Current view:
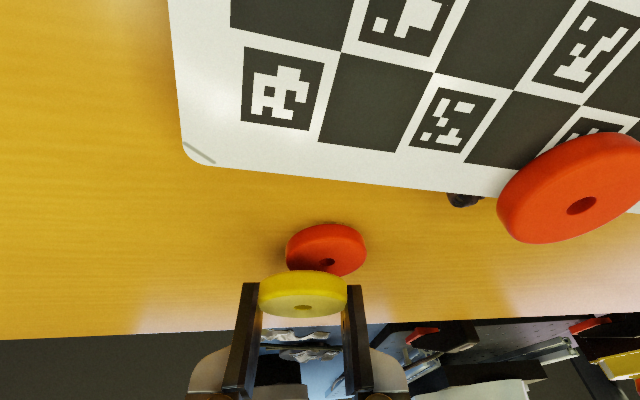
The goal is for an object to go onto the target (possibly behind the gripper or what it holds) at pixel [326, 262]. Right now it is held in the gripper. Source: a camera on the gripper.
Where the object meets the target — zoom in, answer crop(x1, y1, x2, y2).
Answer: crop(180, 140, 440, 400)
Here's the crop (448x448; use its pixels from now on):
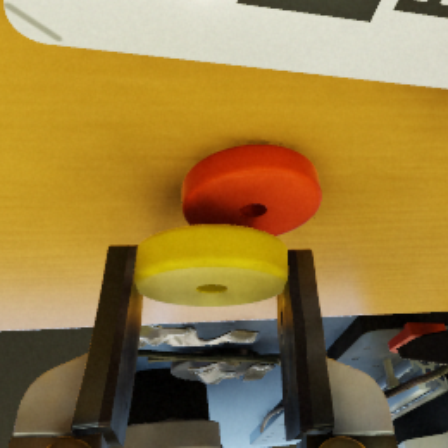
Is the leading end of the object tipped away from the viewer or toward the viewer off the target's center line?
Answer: Toward
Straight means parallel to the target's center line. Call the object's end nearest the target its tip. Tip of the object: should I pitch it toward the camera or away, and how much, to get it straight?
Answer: Away, 6°
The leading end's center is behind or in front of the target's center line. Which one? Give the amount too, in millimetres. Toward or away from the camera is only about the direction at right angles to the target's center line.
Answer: In front, 2.9 mm
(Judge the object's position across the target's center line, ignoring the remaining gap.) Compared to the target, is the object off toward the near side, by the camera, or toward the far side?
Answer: Toward the near side, 2.9 mm.
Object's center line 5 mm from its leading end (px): [212, 271]
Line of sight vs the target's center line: 61 deg
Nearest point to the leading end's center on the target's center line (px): [258, 251]
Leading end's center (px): [212, 250]
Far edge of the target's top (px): [253, 242]
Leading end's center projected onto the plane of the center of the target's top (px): [209, 209]
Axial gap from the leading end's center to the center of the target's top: 11.5 mm
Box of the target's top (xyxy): [183, 171, 321, 242]
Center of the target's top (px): [253, 211]
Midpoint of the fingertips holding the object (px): [212, 261]
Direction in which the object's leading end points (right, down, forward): [-0.02, -0.82, 0.58]
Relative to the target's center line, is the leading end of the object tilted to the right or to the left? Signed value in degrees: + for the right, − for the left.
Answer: 4
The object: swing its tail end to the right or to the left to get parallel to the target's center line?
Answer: Right
